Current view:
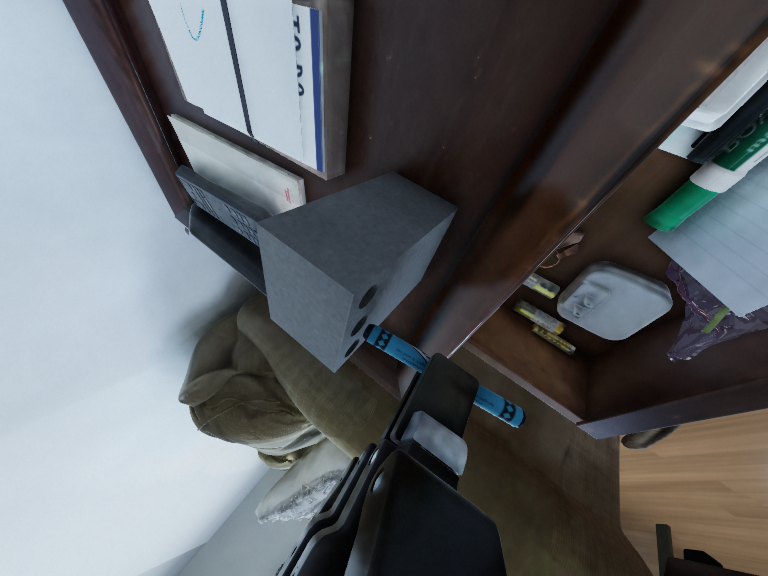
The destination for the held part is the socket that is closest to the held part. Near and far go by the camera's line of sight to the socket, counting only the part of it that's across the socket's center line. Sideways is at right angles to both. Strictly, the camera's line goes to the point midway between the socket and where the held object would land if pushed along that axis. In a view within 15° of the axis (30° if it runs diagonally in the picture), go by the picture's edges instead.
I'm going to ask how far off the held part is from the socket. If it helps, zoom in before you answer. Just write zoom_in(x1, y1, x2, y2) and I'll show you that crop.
zoom_in(310, 300, 410, 400)
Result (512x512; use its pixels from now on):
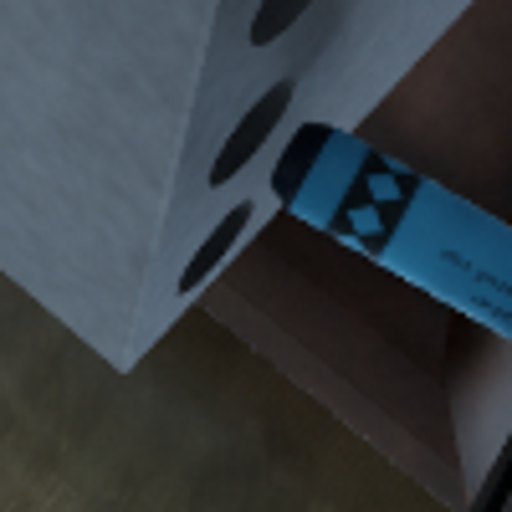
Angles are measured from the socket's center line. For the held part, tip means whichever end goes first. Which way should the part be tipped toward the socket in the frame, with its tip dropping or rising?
rising
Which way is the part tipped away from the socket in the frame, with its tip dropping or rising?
dropping
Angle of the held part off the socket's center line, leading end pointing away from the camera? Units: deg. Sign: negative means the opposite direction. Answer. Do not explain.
-9
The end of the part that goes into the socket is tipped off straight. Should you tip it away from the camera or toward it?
away
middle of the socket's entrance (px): [253, 131]
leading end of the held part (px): [282, 150]
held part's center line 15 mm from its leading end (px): [432, 237]
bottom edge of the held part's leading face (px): [261, 186]
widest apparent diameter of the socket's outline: 138 px
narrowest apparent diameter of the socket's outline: 31 px
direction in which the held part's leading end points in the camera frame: [-0.87, -0.49, 0.06]
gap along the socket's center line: 0.0025 m
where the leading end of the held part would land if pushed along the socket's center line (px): [259, 133]
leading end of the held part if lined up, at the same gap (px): [276, 149]
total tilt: 12°
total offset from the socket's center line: 0.0023 m
